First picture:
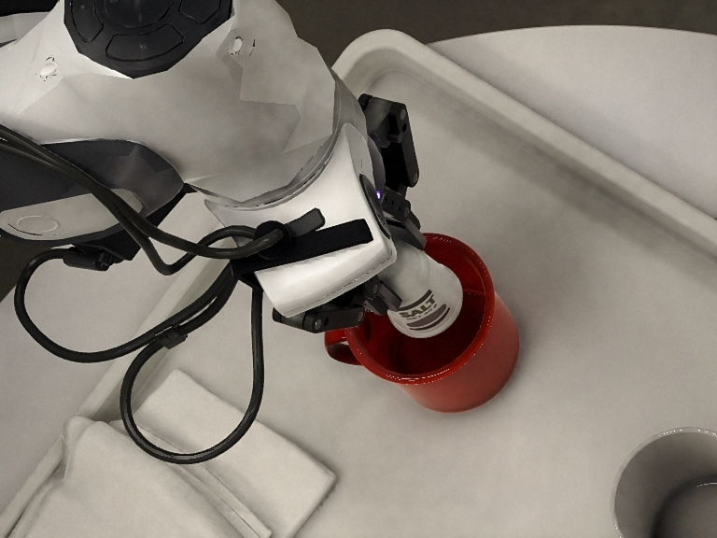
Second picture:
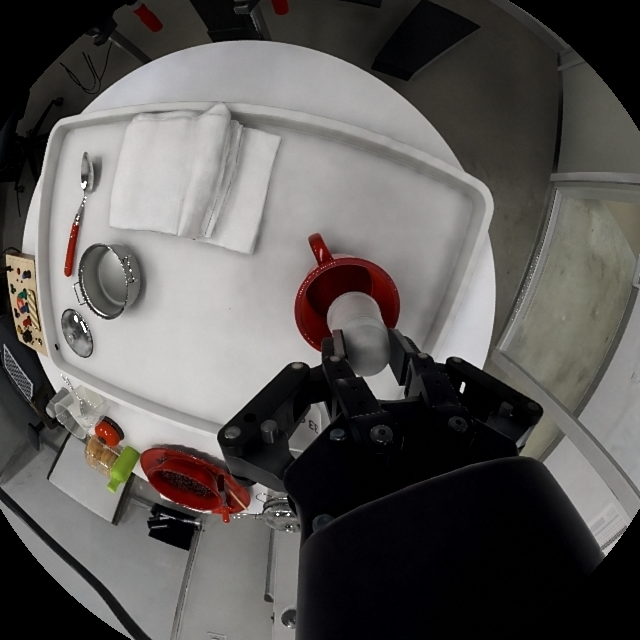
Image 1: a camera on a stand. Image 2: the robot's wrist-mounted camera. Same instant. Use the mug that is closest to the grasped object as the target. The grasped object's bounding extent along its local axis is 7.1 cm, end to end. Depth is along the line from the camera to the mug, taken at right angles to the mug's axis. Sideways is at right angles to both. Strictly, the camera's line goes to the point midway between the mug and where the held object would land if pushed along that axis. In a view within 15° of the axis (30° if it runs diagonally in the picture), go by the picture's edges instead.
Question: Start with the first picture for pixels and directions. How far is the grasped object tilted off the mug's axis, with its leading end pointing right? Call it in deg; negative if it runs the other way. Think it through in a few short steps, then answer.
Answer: Leading end at (425, 300)
50 mm back along its center line: (397, 271)
If it were straight, that would be at (398, 270)
The difference has a component of 1.0 px left
At about 1.72 px/mm, that's 1.0 / 1.72 = 0.6 mm
Its rear end leans asin(0.6 / 50) = 1° that way, so its leading end points right
Answer: 1
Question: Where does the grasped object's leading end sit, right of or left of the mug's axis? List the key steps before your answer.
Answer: Leading end at (425, 300), mug at (417, 306)
Gap along the axis ≈ 2.4 mm
Pushed straight in, it lands at (426, 301)
Its miss has a component of 9.0 px right
Scale that way ≈ 1.67 px/mm
Offset = 9.0 / 1.67 = 5.4 mm
Answer: Right
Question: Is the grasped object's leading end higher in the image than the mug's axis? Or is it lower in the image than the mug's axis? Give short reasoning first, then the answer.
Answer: Leading end at (425, 300), mug at (417, 306)
Gap along the axis ≈ 2.4 mm
Pushed straight in, it lands at (426, 301)
Its miss has a component of 3.1 px up in the image
Scale that way ≈ 1.63 px/mm
Offset = 3.1 / 1.63 = 1.9 mm
Answer: Higher
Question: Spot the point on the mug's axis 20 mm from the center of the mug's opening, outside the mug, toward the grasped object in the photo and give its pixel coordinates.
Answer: (406, 294)
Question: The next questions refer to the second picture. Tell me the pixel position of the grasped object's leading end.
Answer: (353, 317)
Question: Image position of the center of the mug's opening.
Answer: (349, 312)
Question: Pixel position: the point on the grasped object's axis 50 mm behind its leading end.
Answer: (364, 344)
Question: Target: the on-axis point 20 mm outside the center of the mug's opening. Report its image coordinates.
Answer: (352, 320)
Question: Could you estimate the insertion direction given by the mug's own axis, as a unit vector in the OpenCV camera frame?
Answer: [-0.03, -0.37, 0.93]
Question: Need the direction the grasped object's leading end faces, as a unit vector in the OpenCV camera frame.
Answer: [-0.02, -0.36, 0.93]
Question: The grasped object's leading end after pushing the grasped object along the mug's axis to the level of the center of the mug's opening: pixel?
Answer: (353, 316)
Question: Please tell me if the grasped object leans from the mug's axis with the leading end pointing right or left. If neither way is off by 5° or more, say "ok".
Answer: ok
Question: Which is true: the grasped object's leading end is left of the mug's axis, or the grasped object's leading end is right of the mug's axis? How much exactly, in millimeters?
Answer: Right, 1.9 mm
